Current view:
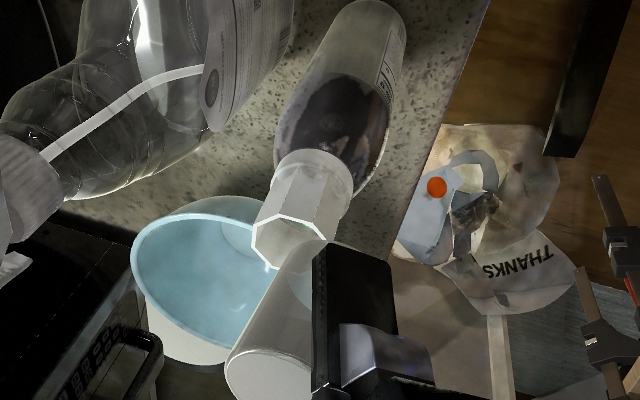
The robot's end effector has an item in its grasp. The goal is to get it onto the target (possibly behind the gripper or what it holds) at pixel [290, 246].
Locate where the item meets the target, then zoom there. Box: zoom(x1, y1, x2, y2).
zoom(200, 70, 530, 400)
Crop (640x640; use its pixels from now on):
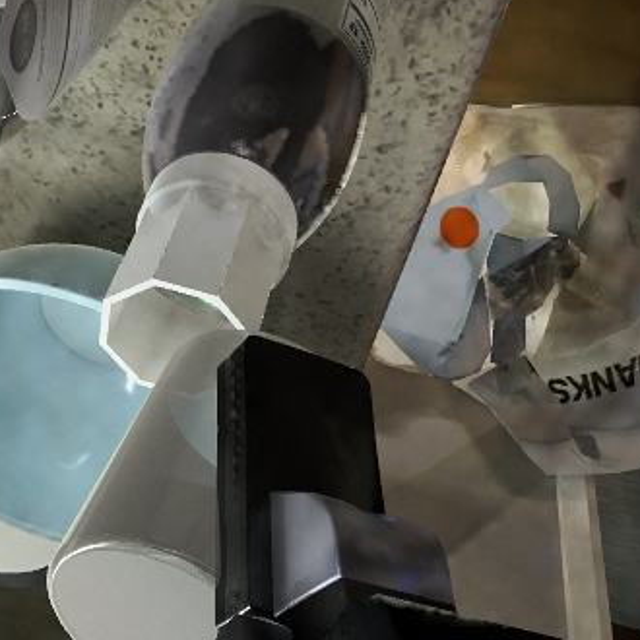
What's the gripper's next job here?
Tilt the item's back end 9° to the right and 3° away from the viewer, pivoting on its leading end. Shift the item 17.9 mm to the left and 5.5 mm away from the viewer. Then push it straight on.
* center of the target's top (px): (175, 342)
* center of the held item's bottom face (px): (262, 417)
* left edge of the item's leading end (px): (163, 373)
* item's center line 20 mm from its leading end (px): (218, 510)
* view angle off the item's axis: 47°
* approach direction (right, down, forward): [0.21, -0.62, 0.75]
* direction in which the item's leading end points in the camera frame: [0.34, -0.53, 0.78]
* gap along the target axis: 15.1 mm
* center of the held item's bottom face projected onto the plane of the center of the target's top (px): (278, 352)
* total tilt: 9°
